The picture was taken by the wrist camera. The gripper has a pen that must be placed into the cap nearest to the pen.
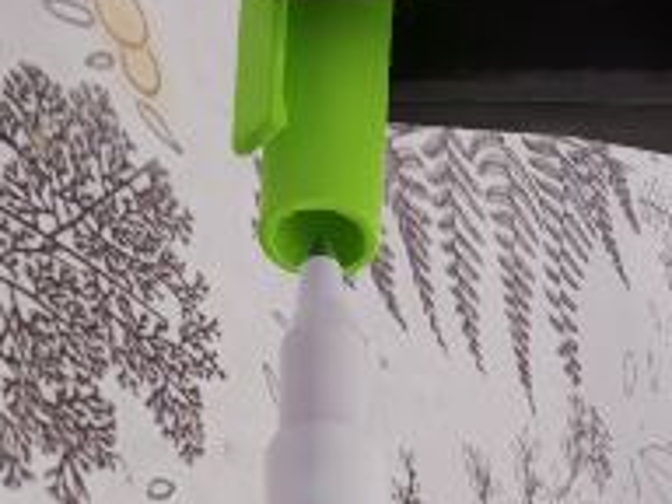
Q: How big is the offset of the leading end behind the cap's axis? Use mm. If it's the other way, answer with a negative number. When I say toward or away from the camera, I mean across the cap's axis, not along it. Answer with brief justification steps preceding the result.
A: Leading end at (319, 236), cap at (318, 240)
Gap along the axis ≈ 3.1 mm
Pushed straight in, it lands at (321, 208)
Its miss has a component of 31.5 px toward the viewer
Scale that way ≈ 7.33 px/mm
Offset = 31.5 / 7.33 = 4.3 mm
Answer: -4.3
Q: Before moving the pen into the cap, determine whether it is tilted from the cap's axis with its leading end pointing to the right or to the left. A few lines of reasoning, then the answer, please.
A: Leading end at (319, 236)
20 mm back along its center line: (324, 421)
If it were straight, that would be at (308, 422)
The difference has a component of 16.0 px to the right
At about 11.98 px/mm, that's 16.0 / 11.98 = 1.3 mm
Its back end leans asin(1.3 / 20) = 4° that way, so its leading end points to the left
Answer: left
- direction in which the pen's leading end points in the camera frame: [-0.04, -0.87, 0.49]
